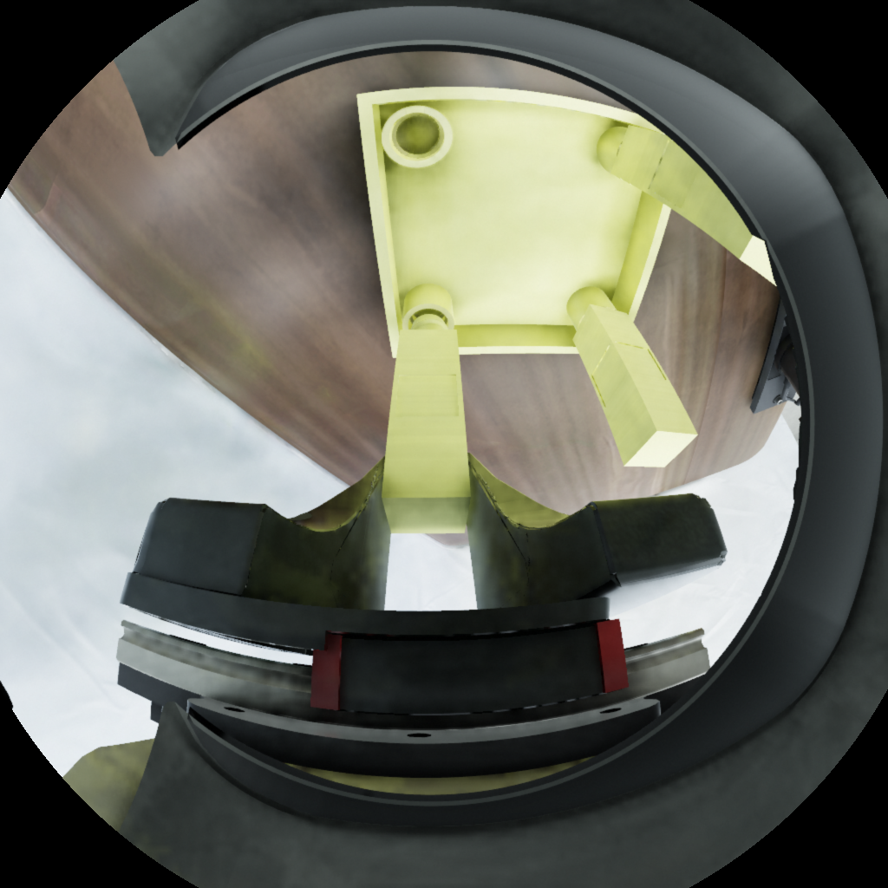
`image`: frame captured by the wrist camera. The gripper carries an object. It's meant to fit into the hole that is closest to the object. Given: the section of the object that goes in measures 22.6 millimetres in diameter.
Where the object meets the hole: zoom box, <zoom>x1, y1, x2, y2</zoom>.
<zoom>320, 260, 490, 430</zoom>
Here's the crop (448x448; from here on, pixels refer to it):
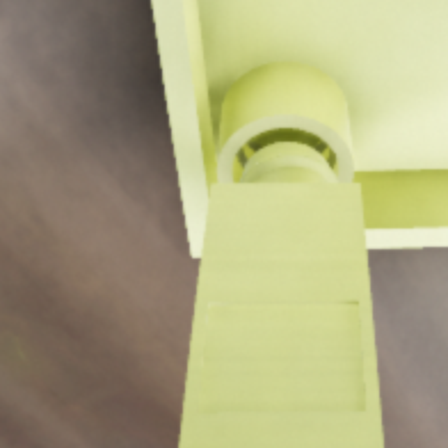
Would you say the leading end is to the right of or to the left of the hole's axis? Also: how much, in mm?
0 mm
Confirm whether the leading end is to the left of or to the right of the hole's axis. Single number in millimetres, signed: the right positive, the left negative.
0
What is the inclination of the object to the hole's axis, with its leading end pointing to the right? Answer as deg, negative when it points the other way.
1
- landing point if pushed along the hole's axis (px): [286, 170]
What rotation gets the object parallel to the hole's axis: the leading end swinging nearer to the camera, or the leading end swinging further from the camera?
nearer
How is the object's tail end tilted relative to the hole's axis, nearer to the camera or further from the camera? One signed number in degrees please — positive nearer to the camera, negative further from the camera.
3
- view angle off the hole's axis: 35 degrees
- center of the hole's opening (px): [285, 171]
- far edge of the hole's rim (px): [286, 213]
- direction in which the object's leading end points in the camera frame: [-0.02, -0.78, 0.62]
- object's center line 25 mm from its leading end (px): [285, 241]
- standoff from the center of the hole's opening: 3 mm
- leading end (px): [286, 178]
